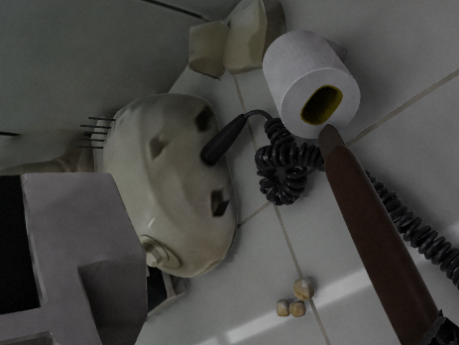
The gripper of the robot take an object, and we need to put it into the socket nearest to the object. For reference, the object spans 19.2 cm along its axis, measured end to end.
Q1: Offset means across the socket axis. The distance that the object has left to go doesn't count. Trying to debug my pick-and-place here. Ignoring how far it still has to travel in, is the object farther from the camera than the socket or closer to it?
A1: Farther
